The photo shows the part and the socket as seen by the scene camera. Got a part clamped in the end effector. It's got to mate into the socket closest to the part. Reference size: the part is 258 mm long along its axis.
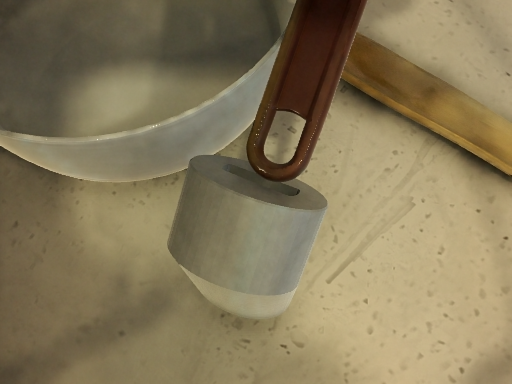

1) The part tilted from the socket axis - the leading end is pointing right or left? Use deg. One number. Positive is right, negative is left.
-2
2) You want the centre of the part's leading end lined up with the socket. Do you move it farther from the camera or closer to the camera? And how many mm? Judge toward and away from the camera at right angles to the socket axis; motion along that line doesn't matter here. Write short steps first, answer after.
Leading end at (267, 180), socket at (260, 179)
Gap along the axis ≈ 1.4 mm
Pushed straight in, it lands at (266, 184)
Its miss has a component of 2.4 px closer to the camera
Scale that way ≈ 0.75 px/mm
Offset = 2.4 / 0.75 = 3.2 mm
Answer: 3.2 mm farther
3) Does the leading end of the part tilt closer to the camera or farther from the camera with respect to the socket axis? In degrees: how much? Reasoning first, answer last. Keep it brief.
If it were straight, the part would be seen about 77° from end-on
It's seen about 90° from end-on
Its back end leans 90 - 77 = 13° farther from the camera, so its leading end points closer to the camera
Answer: 13 degrees closer
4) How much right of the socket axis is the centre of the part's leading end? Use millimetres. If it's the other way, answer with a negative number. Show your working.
Leading end at (267, 180), socket at (260, 179)
Gap along the axis ≈ 1.4 mm
Pushed straight in, it lands at (266, 184)
Its miss has a component of 7.3 px right
Scale that way ≈ 3.16 px/mm
Offset = 7.3 / 3.16 = 2.3 mm
Answer: 2.3
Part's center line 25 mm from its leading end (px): (295, 104)
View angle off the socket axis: 76 degrees
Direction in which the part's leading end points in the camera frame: [-0.34, 0.94, 0.02]
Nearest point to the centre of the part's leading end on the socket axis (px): (261, 175)
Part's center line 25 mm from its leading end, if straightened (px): (293, 102)
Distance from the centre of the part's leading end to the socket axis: 3.9 mm
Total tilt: 14 degrees
